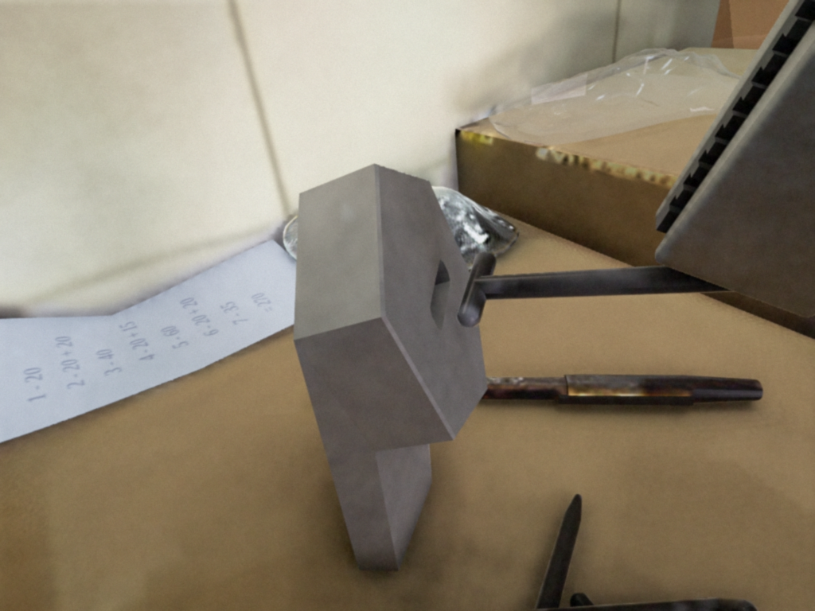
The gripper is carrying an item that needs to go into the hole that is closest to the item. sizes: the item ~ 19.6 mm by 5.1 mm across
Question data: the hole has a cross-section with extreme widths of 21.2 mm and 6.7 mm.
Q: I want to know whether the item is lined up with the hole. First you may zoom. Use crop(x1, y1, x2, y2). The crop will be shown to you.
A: crop(380, 40, 760, 420)
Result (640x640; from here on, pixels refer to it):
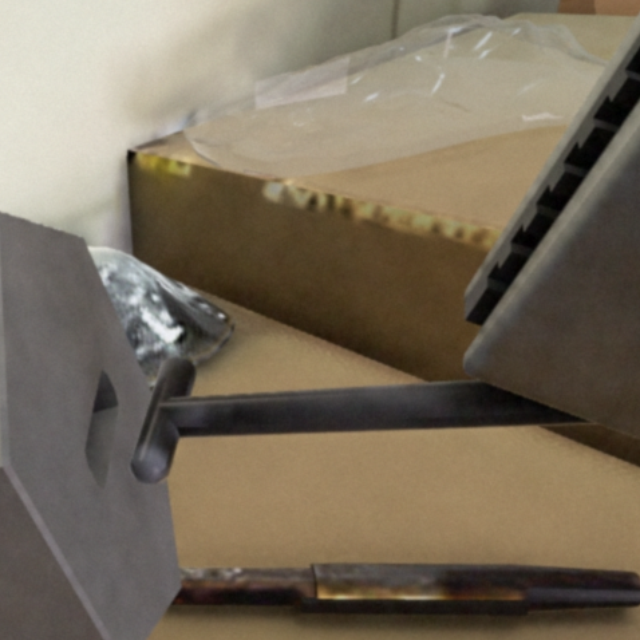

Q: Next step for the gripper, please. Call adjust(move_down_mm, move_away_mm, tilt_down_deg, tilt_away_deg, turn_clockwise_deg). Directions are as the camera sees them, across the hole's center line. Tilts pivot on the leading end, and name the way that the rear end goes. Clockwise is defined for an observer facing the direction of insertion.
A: adjust(-0.6, 3.4, -12, 7, 9)

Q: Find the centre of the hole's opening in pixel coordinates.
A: (103, 426)

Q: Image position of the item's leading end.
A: (146, 419)

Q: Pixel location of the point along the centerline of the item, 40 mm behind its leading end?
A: (511, 402)

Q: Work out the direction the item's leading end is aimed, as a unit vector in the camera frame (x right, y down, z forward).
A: [-0.88, 0.03, 0.48]

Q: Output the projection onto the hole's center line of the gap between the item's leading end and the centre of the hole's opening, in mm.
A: 6.9 mm

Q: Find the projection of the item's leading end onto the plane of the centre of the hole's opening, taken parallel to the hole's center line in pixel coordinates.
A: (96, 432)

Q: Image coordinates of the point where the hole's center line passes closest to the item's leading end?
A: (151, 412)
